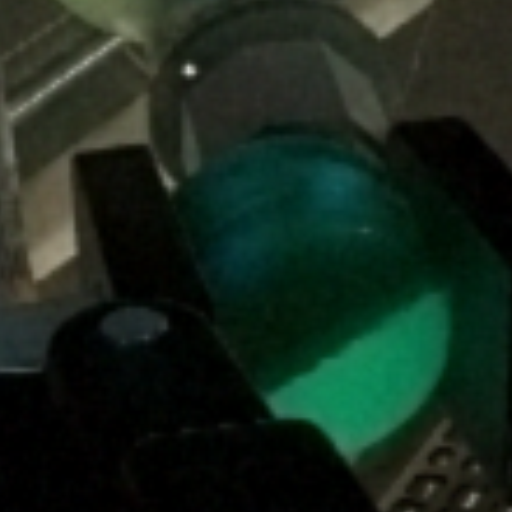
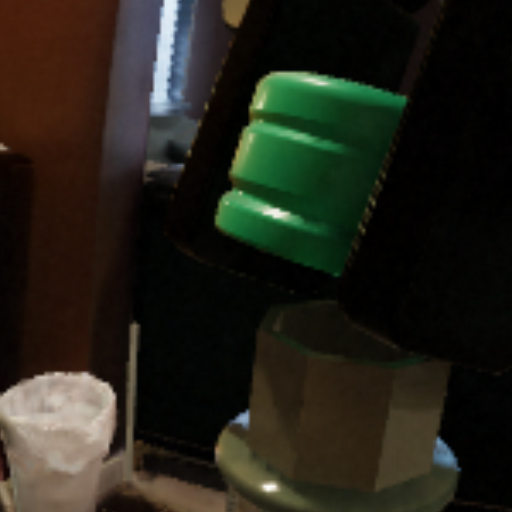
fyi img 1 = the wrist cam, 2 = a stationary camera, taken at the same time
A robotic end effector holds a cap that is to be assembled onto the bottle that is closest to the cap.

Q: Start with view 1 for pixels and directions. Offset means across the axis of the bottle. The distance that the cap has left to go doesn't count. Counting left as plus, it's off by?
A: 3.8 mm
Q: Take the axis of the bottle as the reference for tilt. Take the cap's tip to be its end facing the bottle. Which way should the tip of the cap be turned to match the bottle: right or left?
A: Right
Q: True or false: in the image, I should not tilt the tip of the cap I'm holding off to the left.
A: True
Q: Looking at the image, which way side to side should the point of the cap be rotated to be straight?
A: Right
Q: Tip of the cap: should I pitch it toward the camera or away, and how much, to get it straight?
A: Toward, 12.3°
